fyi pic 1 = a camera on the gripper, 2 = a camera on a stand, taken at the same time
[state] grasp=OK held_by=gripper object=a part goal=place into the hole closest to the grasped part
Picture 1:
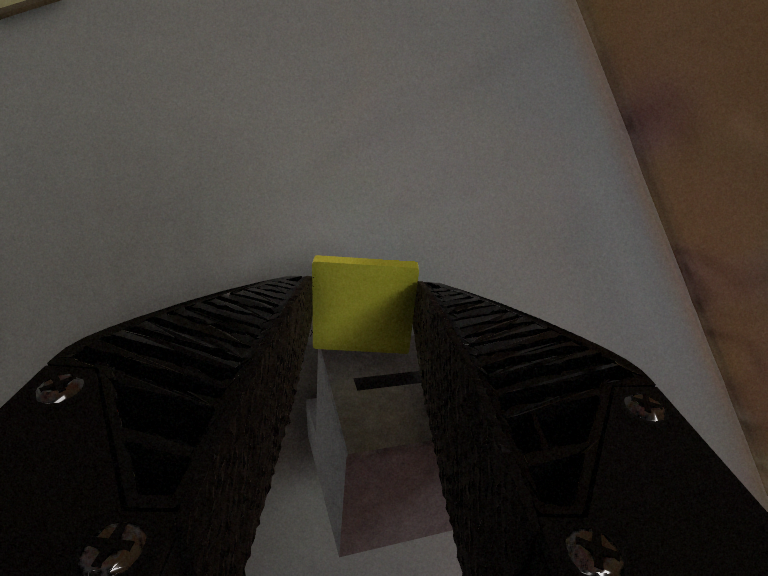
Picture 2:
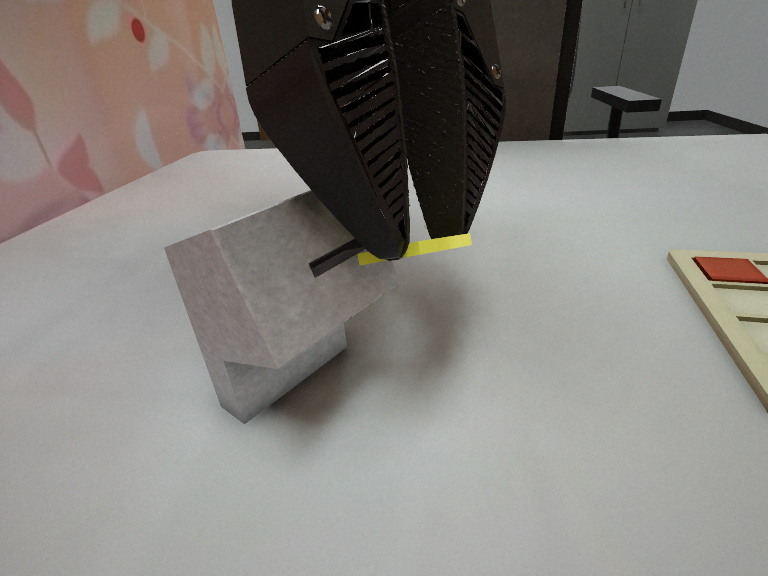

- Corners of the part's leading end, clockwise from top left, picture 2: (356, 254), (409, 245), (411, 255), (358, 265)
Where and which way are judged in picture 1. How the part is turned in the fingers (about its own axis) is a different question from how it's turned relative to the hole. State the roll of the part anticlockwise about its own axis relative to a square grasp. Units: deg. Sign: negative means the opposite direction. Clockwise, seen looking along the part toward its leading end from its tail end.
-1.5
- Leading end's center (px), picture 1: (361, 347)
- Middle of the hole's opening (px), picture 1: (403, 378)
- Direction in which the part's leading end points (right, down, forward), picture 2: [-0.70, 0.08, 0.71]
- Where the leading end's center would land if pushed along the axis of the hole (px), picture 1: (359, 369)
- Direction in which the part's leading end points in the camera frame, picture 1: [-0.07, 0.88, 0.48]
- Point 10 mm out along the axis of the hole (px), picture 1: (407, 348)
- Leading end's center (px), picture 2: (385, 255)
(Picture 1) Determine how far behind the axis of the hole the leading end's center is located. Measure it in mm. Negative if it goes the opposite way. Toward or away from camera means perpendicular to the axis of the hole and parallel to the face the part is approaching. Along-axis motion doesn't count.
1.8
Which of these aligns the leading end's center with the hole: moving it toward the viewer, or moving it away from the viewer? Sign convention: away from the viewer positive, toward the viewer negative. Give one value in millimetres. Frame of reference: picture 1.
-1.8
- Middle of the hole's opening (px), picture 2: (342, 253)
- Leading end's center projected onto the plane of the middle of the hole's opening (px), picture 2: (370, 257)
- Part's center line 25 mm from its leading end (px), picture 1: (366, 262)
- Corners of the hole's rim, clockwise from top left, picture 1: (353, 378), (444, 367), (451, 379), (357, 390)
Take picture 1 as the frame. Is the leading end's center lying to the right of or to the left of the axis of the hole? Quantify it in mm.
Left, 12.1 mm
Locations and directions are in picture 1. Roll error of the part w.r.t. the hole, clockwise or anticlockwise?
Clockwise
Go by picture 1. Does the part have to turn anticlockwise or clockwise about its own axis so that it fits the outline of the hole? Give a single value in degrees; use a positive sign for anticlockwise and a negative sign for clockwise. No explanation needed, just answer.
15.9
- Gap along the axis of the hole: 7.4 mm
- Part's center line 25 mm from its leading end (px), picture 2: (447, 243)
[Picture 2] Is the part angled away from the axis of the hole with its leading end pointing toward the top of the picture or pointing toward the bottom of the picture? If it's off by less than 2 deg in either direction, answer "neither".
neither
